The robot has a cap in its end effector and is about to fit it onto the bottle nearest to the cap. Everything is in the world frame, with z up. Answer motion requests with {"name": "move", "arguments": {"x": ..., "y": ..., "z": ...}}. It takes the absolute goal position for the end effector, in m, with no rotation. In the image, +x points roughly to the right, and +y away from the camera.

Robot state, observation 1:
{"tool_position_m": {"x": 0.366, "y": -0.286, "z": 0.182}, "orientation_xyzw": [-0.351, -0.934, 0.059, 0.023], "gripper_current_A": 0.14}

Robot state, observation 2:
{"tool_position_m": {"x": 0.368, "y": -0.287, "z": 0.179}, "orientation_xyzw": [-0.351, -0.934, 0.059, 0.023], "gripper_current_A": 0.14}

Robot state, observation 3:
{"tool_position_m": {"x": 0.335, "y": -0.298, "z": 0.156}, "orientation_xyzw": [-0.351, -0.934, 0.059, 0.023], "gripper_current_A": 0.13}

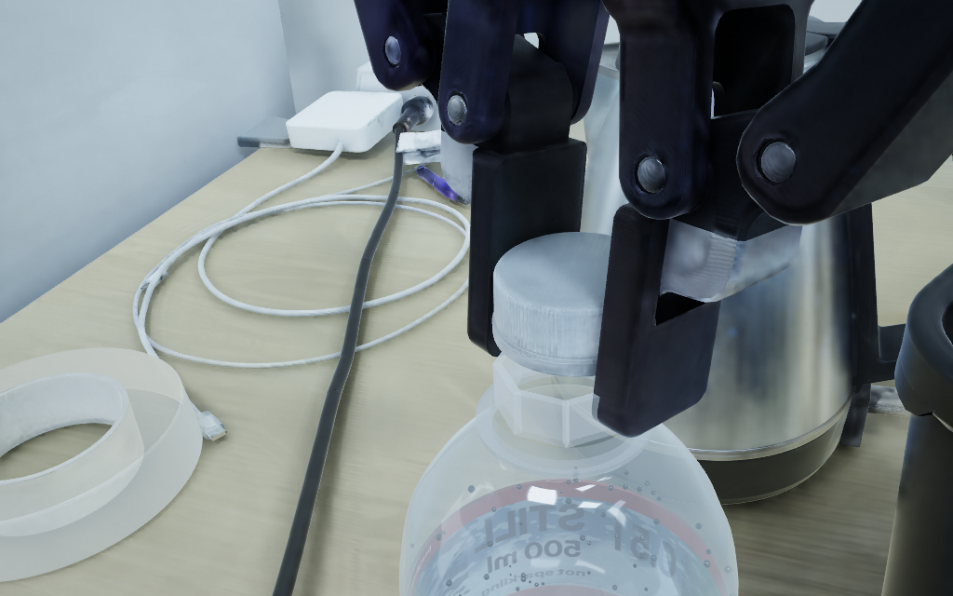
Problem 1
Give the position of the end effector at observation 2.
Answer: {"x": 0.368, "y": -0.287, "z": 0.179}

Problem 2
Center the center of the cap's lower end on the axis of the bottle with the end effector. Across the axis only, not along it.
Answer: {"name": "move", "arguments": {"x": 0.333, "y": -0.305, "z": 0.156}}
